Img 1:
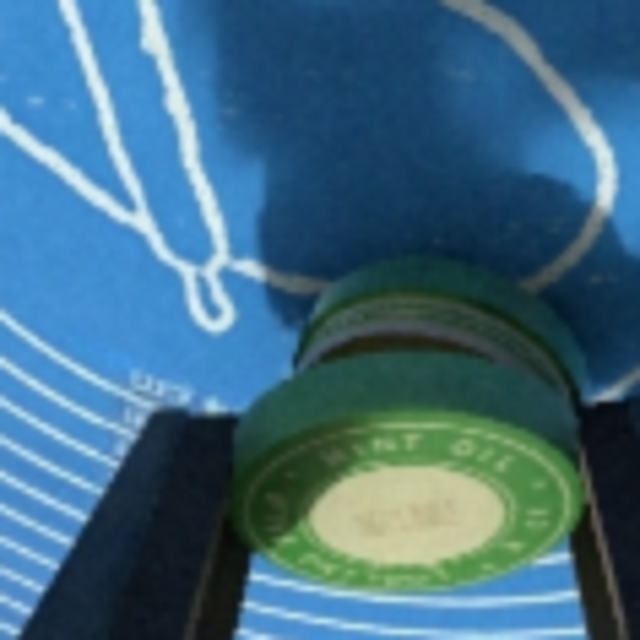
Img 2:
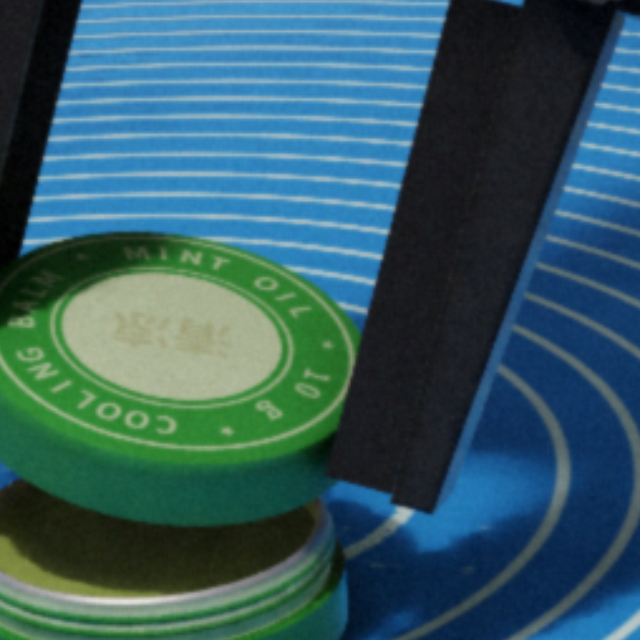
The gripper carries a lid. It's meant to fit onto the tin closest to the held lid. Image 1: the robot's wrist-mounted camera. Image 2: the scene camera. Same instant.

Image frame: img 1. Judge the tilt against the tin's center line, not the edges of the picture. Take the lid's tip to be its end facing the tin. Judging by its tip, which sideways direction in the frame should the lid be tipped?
Right
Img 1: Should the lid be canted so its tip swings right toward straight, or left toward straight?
Right
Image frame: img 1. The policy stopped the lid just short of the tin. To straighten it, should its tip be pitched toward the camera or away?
Its tip should be pitched away from the camera.
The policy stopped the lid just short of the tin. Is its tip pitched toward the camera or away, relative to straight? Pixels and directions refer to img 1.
Its tip is pitched toward the camera.
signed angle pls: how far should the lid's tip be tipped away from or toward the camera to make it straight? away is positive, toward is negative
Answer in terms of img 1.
+6°
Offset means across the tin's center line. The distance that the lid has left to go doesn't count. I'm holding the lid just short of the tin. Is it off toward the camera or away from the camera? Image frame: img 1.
It's off toward the camera.
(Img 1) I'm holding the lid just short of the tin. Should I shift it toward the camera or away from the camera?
I should shift it away from the camera.
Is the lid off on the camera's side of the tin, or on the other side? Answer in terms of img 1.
the camera's side
